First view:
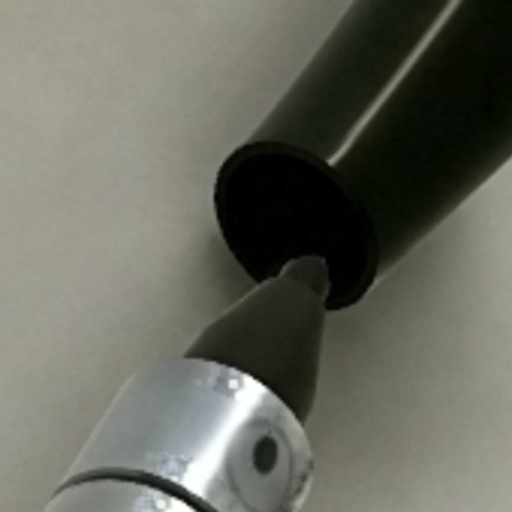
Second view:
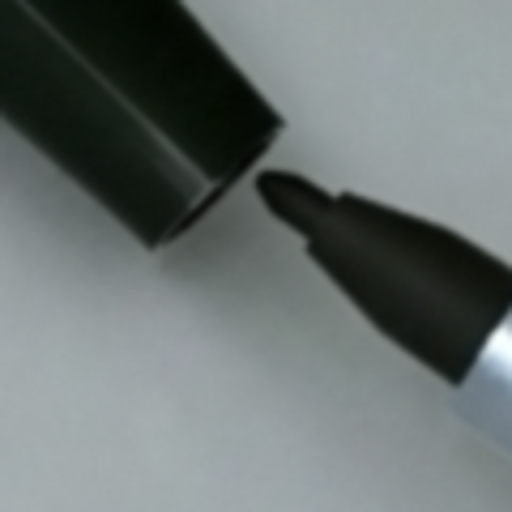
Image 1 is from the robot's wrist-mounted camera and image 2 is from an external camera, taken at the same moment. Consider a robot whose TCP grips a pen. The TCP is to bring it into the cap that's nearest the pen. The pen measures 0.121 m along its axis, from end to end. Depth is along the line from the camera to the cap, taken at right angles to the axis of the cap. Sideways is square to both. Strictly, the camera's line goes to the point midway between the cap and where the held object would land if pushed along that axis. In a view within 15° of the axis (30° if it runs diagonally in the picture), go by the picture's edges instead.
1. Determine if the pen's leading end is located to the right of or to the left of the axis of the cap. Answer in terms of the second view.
Right

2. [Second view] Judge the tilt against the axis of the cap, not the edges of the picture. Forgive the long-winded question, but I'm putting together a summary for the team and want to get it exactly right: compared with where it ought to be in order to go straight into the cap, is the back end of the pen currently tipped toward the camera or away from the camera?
Toward

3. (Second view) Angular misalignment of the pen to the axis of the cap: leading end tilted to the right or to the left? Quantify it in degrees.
12° left

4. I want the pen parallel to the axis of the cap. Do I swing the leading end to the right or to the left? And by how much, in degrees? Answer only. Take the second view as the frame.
12° right

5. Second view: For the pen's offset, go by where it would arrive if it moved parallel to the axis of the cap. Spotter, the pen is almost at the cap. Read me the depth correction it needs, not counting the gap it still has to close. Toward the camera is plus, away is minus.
+0.9 mm
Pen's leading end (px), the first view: (317, 259)
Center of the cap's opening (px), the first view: (294, 228)
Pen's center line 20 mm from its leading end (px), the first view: (230, 412)
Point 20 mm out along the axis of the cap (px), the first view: (155, 366)
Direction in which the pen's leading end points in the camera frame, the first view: [0.35, -0.69, 0.63]
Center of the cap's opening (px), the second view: (219, 188)
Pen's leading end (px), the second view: (256, 175)
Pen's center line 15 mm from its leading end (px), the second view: (407, 275)
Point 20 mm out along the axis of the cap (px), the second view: (388, 363)
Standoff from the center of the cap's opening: 1.2 mm
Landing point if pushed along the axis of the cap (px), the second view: (245, 164)
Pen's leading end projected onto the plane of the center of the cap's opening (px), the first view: (325, 251)

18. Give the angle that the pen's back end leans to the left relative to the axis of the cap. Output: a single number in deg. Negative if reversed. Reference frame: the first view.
-9
